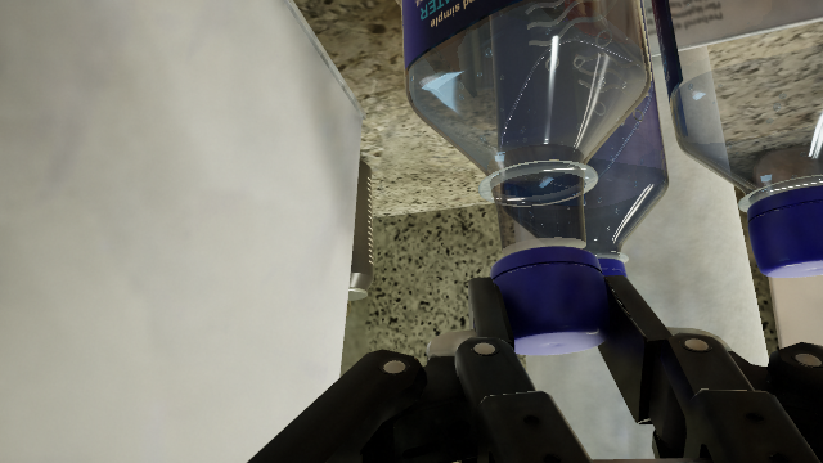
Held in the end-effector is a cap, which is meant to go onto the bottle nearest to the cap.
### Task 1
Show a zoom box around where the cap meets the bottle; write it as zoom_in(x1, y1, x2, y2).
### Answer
zoom_in(470, 240, 620, 390)
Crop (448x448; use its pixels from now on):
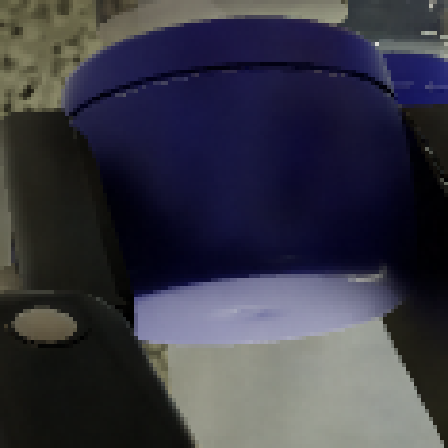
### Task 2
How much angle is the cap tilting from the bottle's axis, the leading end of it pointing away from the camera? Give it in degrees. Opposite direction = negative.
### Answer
+7
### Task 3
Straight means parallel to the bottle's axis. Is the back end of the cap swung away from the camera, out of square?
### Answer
No
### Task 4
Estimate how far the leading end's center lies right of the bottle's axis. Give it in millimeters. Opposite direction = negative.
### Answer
-0.6
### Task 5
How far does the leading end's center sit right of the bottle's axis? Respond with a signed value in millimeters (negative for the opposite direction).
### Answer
-0.6
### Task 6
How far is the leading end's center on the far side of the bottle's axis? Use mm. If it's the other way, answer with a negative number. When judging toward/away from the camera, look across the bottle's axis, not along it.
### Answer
-0.3
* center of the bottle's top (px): [221, 25]
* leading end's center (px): [219, 75]
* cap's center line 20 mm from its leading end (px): [245, 291]
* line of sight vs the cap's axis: 70°
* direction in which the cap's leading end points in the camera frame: [-0.02, -0.91, 0.41]
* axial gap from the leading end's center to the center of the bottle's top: 4.7 mm
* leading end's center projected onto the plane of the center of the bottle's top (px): [214, 25]
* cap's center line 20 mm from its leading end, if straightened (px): [242, 297]
